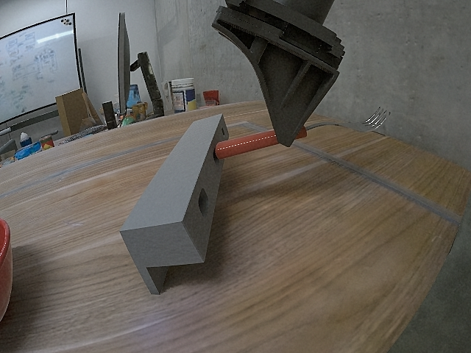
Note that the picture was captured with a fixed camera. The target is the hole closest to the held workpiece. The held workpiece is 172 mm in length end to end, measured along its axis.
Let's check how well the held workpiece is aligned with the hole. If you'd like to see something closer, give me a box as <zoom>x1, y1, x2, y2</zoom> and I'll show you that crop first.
<zoom>190, 90, 290, 190</zoom>
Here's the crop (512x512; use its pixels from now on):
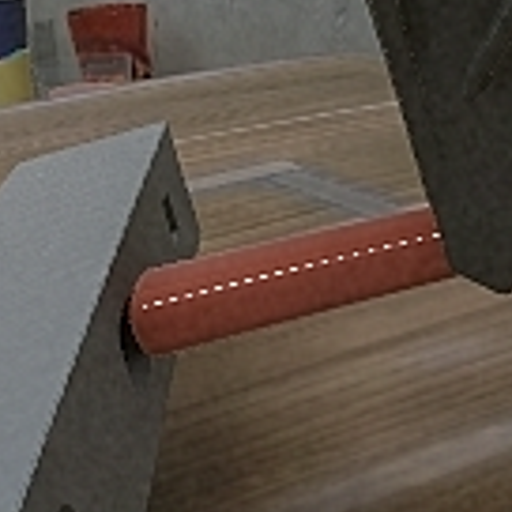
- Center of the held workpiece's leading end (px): (136, 317)
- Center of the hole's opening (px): (135, 344)
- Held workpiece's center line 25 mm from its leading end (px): (265, 286)
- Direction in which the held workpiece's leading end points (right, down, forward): [-0.96, 0.21, 0.17]
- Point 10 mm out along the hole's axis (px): (187, 332)
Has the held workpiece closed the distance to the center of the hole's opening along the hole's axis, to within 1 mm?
Yes
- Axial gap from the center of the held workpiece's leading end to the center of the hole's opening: 0.0005 m
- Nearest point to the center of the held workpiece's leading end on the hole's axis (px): (137, 344)
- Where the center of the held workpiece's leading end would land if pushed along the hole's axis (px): (134, 318)
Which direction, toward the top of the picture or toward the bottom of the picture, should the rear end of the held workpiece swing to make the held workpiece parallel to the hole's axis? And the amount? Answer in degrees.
0°
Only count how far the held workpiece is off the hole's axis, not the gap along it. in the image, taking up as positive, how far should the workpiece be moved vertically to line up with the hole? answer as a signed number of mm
-4.9 mm
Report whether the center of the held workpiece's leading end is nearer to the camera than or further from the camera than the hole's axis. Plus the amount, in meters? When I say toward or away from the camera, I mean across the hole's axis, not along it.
Unclear from this view: somewhere between 0.0060 m nearer and 0.0070 m further. I'd look again from closer, or from another side.
